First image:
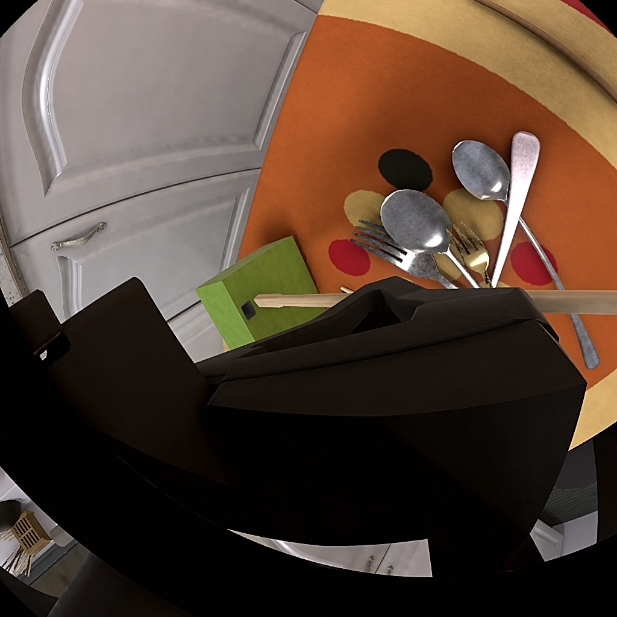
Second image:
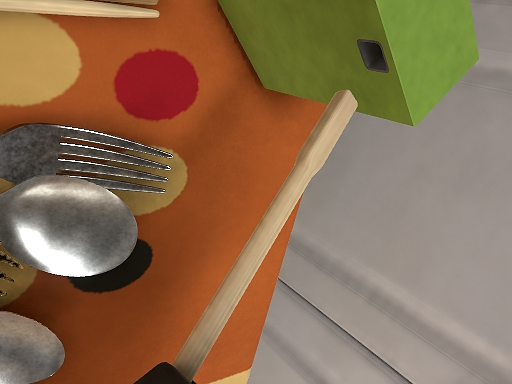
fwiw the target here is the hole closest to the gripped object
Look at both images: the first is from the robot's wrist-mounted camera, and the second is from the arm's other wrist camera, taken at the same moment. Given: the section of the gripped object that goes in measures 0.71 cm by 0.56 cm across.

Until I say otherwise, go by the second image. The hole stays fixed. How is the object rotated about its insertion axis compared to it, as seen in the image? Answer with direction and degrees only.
counterclockwise 10 degrees

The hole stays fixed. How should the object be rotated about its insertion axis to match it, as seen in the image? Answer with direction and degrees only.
clockwise 10 degrees

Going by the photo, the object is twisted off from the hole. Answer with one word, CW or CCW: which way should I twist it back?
CW

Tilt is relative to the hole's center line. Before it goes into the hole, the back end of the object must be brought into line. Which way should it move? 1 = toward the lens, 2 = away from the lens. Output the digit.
2

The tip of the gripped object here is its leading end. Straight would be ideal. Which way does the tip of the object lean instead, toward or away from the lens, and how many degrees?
Away from the lens, 11°

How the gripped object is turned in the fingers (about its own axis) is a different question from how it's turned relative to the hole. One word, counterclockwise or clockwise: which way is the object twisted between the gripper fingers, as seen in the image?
counterclockwise

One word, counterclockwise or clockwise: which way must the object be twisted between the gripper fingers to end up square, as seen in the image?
clockwise

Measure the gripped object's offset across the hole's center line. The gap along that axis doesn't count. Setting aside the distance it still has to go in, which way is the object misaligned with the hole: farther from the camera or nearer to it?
Farther

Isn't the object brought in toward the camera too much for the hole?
No

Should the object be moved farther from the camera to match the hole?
No

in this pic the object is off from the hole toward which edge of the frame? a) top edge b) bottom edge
b

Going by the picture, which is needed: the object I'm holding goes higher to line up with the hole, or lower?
higher

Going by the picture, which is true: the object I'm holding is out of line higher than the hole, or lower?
lower

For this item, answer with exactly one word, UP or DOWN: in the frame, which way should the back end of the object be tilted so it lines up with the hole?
UP

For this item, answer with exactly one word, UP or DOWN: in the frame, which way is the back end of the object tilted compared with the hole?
DOWN

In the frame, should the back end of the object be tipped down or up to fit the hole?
up
